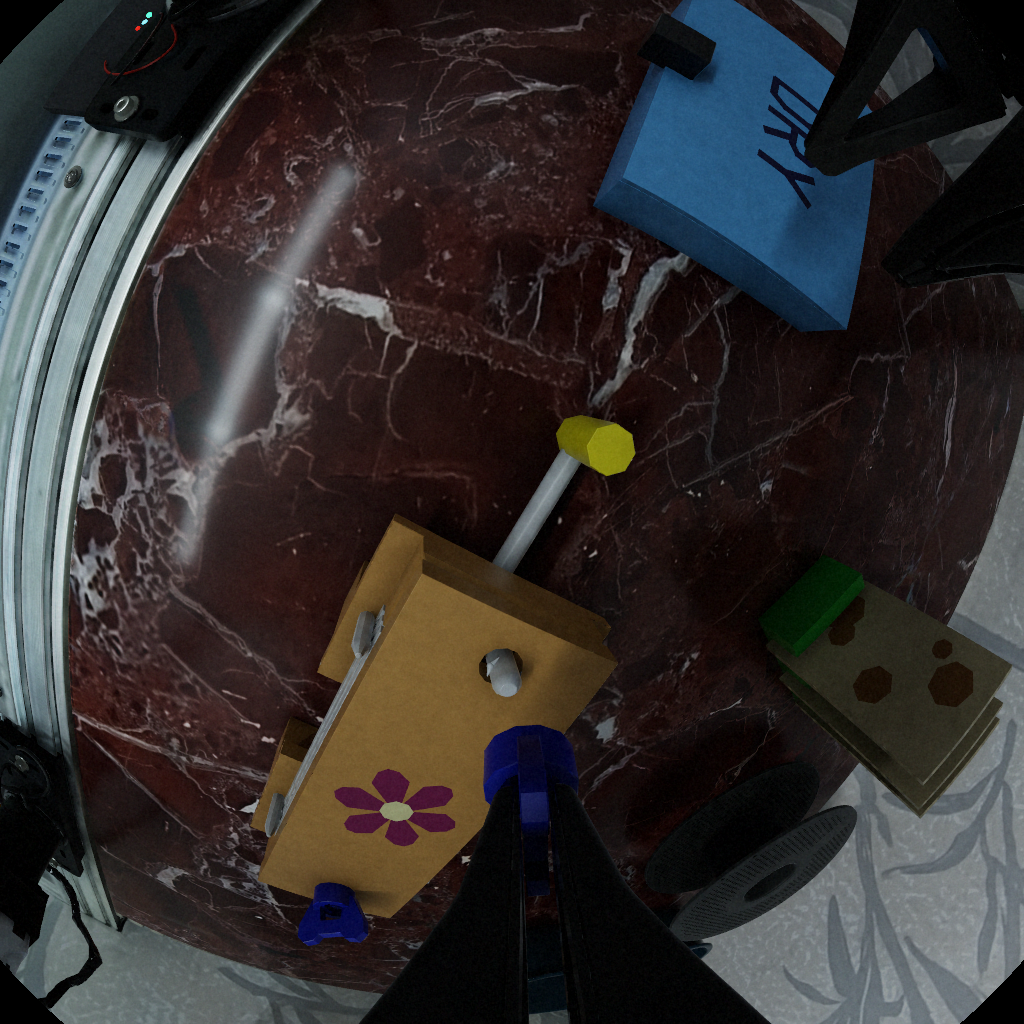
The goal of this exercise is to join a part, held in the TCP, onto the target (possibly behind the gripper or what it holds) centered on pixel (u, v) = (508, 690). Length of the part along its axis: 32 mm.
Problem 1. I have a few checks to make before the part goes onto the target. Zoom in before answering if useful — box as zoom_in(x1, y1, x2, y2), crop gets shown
zoom_in(340, 610, 630, 900)
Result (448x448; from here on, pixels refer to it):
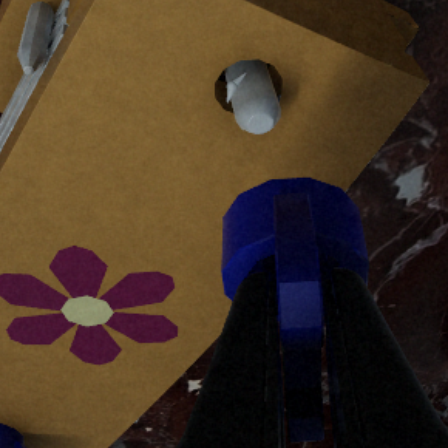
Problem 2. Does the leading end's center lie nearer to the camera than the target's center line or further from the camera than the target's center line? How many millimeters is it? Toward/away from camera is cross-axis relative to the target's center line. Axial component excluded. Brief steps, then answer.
Leading end at (291, 223), target at (260, 123)
Gap along the axis ≈ 32.1 mm
Pushed straight on, it lands at (257, 108)
Its miss has a component of 15.3 px nearer to the camera
Scale that way ≈ 3.99 px/mm
Offset = 15.3 / 3.99 = 3.8 mm
Answer: 3.8 mm nearer
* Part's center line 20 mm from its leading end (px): (299, 322)
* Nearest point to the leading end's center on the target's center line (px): (294, 239)
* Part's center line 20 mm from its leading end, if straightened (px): (320, 319)
